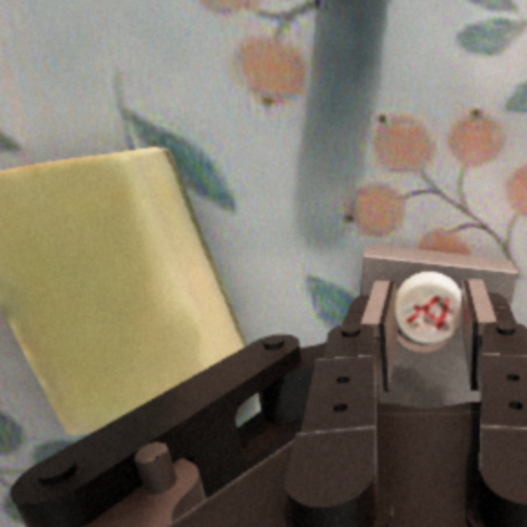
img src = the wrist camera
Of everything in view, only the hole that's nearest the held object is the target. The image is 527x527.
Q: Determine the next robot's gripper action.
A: Tilt the held object's tail end 3° right, pivoting on its leading end. Shift the held object 2.7 mm left and 14.8 mm away from the camera. Then slide it straight in.
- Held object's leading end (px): (429, 302)
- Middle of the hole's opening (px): (424, 323)
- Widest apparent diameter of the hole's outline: 65 px
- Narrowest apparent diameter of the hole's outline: 58 px
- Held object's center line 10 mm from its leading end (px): (429, 314)
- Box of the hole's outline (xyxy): [392, 293, 456, 352]
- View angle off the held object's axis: 24°
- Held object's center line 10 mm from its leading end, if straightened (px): (430, 313)
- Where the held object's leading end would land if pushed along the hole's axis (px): (427, 288)
